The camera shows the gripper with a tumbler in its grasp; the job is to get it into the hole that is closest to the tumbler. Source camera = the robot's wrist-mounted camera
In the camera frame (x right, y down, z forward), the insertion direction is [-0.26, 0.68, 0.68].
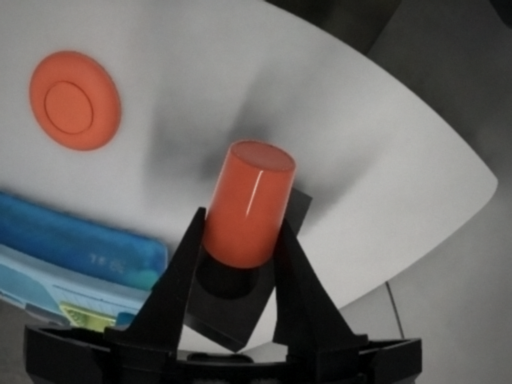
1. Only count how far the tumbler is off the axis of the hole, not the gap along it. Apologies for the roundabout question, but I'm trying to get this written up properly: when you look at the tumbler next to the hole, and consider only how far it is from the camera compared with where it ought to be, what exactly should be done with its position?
Move it closer to the camera

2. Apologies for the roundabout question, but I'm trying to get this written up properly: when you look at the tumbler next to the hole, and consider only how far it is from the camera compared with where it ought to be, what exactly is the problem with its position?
It's too far from the camera

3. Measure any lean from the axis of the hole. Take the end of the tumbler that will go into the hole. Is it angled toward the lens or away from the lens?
Toward the lens
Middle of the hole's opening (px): [227, 268]
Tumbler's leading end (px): [238, 239]
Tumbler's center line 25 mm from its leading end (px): [248, 204]
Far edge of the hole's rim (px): [237, 243]
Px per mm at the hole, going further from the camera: 1.4
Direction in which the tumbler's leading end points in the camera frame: [-0.25, 0.81, 0.52]
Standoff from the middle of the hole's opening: 27.1 mm
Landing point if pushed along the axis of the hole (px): [229, 262]
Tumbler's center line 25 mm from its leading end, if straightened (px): [249, 211]
